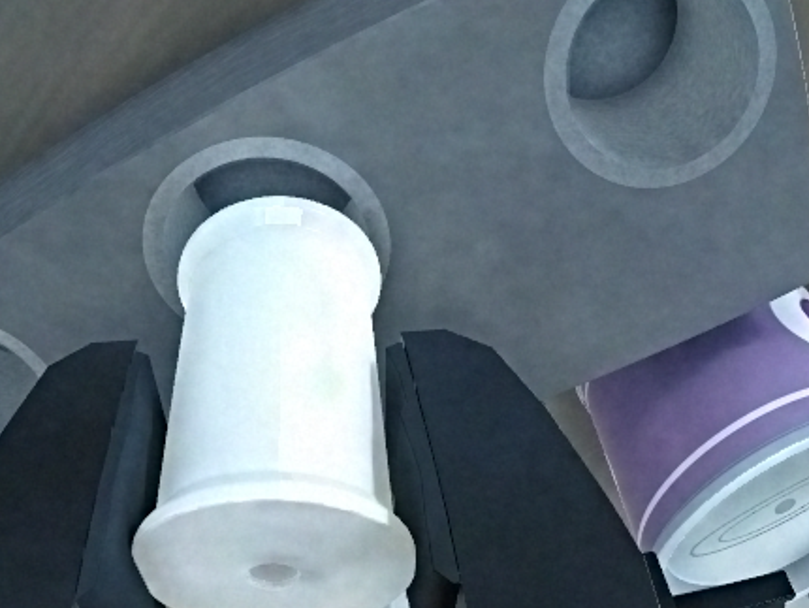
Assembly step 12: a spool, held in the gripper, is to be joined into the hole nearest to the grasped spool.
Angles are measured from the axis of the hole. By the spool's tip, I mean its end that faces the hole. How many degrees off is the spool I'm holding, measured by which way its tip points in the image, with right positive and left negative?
-2°
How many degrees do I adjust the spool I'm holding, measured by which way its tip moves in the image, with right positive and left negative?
2°
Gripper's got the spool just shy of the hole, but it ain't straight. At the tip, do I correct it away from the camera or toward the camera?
Away
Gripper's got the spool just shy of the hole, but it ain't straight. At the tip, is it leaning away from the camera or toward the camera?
Toward
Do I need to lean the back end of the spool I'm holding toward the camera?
Yes.
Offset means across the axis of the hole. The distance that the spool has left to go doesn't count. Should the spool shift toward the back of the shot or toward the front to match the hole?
Toward the front
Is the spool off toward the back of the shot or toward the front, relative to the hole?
Toward the back
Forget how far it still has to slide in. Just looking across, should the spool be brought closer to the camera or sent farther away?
closer
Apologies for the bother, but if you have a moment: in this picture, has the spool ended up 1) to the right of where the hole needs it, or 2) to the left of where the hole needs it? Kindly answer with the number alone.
1
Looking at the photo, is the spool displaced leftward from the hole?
No
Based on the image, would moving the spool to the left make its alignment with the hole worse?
No
